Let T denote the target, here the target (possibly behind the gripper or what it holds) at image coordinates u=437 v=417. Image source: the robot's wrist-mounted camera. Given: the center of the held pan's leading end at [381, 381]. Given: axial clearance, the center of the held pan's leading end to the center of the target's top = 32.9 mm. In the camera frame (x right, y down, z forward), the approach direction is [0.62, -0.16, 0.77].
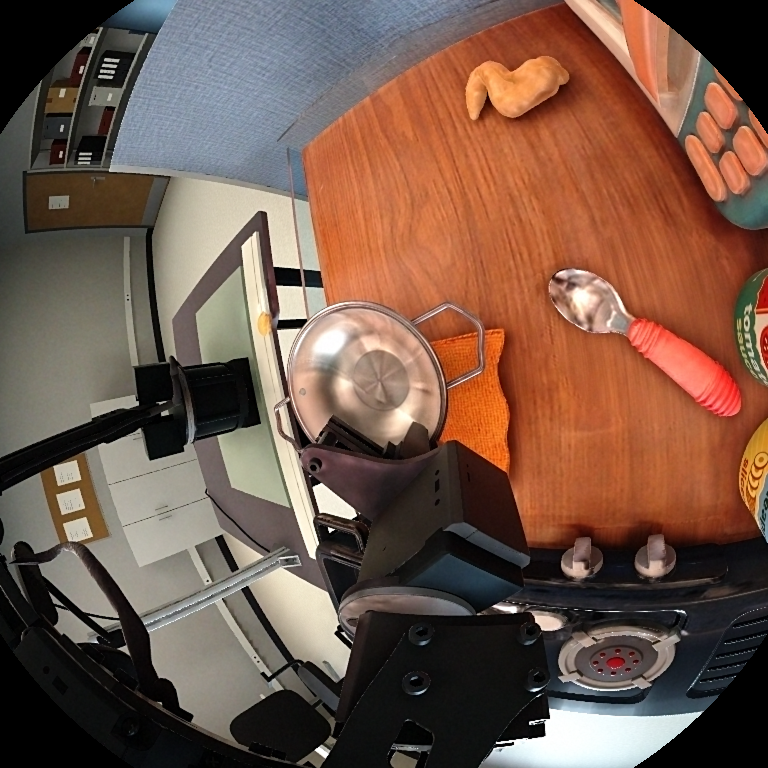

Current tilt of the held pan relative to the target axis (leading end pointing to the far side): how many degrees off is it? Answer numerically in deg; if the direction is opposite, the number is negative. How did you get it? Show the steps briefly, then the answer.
Leading end at [381, 381]
30 mm back along its center line: [356, 394]
If it were straight, that would be at [346, 389]
The difference has a component of 6.9 px to the near side
At about 1.29 px/mm, that's 6.9 / 1.29 = 5.3 mm
Its back end leans asin(5.3 / 30) = 10° that way, so its leading end points to the far side
=> 10

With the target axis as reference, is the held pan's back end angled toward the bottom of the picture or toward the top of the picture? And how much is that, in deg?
9 deg down

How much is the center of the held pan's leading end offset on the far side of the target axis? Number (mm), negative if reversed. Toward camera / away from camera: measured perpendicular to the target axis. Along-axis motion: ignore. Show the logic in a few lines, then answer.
Leading end at [381, 381], target at [437, 417]
Gap along the axis ≈ 32.9 mm
Pushed straight on, it lands at [410, 373]
Its miss has a component of 9.9 px to the far side
Scale that way ≈ 1.21 px/mm
Offset = 9.9 / 1.21 = 8.2 mm
=> 8.2

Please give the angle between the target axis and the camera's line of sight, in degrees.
33
